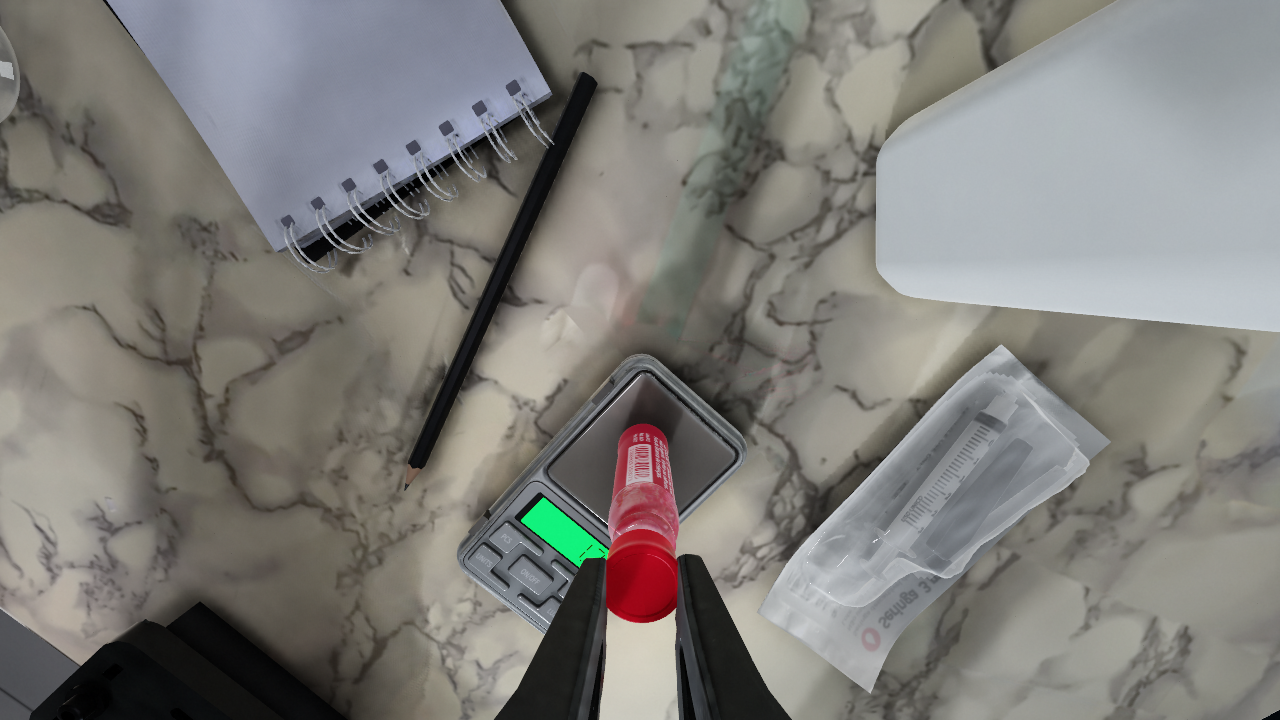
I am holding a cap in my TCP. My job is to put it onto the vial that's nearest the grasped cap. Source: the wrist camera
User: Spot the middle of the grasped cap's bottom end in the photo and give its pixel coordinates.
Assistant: (641, 560)

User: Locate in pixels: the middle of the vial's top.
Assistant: (643, 548)

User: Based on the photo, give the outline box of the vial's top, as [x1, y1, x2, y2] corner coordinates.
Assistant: [611, 519, 676, 576]

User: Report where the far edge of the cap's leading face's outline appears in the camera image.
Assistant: (641, 591)

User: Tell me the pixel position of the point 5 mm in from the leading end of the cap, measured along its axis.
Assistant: (641, 573)

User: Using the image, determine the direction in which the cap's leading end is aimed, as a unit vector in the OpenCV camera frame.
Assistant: [0.00, -0.15, 0.99]

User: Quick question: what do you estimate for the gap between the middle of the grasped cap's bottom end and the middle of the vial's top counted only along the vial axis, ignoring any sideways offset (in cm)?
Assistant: 0.39

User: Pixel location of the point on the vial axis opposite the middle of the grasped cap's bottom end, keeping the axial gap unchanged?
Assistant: (644, 559)

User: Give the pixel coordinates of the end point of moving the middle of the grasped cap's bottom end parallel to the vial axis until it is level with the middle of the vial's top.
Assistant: (641, 549)

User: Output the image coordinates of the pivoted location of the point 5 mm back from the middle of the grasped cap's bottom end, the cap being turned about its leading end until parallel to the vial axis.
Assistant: (641, 575)

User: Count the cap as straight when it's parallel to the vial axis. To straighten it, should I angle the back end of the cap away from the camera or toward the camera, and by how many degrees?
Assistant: Away from the camera, 4 degrees

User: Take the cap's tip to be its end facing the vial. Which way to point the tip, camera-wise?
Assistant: Toward the camera.

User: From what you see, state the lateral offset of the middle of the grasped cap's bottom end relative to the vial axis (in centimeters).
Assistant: 0.06
